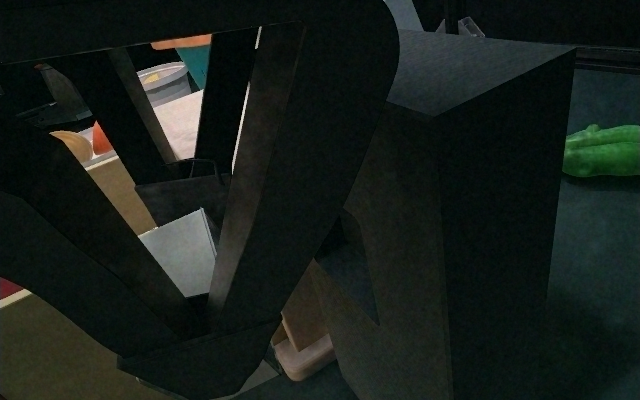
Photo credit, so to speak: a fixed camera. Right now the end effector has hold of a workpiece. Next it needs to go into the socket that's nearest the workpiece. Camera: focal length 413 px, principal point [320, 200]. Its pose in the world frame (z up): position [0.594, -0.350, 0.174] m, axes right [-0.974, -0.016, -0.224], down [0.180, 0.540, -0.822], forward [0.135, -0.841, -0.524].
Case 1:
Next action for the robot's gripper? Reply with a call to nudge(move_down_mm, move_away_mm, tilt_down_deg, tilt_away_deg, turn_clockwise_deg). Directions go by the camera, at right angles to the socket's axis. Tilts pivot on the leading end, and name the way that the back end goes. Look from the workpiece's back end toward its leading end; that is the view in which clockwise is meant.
nudge(0.0, -0.1, 4, -12, -19)
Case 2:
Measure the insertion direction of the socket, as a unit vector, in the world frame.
[-0.86, -0.51, 0.00]
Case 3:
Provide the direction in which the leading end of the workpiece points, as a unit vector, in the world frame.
[-0.94, -0.32, 0.08]
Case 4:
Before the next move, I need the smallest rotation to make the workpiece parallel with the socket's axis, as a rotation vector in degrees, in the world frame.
[2, -4, 12]
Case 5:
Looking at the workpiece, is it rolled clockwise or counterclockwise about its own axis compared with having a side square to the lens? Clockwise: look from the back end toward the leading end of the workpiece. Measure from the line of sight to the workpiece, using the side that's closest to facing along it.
Counterclockwise
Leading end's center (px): [244, 292]
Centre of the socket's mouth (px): [331, 243]
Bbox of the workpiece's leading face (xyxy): [200, 201, 285, 377]
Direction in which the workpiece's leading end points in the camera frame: [0.91, -0.41, 0.10]
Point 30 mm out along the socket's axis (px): [235, 297]
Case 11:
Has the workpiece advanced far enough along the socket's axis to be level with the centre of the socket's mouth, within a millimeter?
No
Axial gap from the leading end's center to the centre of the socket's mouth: 27 mm
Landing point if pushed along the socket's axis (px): [331, 243]
